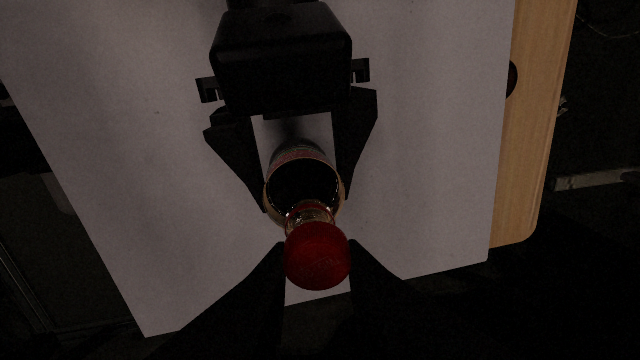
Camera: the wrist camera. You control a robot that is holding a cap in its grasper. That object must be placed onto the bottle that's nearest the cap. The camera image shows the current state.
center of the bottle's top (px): (312, 240)
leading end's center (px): (316, 247)
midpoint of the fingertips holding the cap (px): (316, 251)
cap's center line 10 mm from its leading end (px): (317, 263)
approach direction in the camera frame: [-0.13, -0.33, 0.93]
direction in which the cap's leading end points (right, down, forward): [-0.04, -0.41, 0.91]
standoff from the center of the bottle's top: 19.4 mm
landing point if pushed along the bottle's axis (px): (312, 226)
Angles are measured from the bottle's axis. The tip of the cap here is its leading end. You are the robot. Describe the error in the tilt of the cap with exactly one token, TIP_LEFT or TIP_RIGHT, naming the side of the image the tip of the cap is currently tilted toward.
TIP_RIGHT
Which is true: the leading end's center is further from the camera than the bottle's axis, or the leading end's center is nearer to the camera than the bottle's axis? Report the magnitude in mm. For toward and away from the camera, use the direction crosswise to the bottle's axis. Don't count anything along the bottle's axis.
8.7 mm nearer
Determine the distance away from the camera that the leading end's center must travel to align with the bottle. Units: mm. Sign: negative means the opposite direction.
8.7
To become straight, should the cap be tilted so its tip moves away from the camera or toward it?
It should be tilted so its tip moves away from the camera.
